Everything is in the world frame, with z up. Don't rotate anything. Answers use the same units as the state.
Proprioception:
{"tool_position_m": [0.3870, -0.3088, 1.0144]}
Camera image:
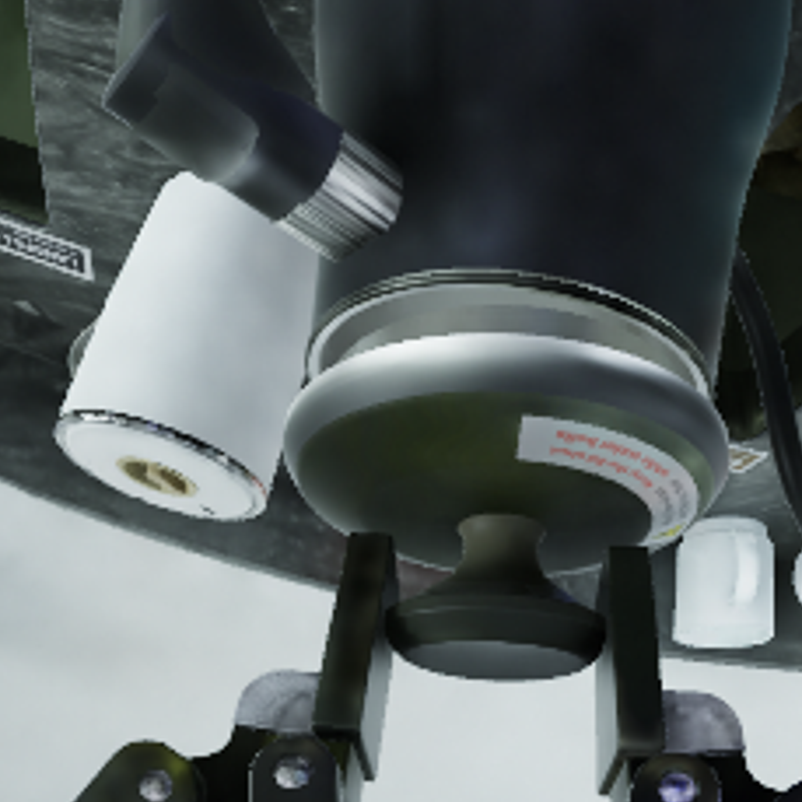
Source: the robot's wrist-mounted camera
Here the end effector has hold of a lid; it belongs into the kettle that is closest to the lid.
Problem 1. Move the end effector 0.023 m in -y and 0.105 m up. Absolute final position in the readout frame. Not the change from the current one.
[0.3870, -0.3318, 1.1194]
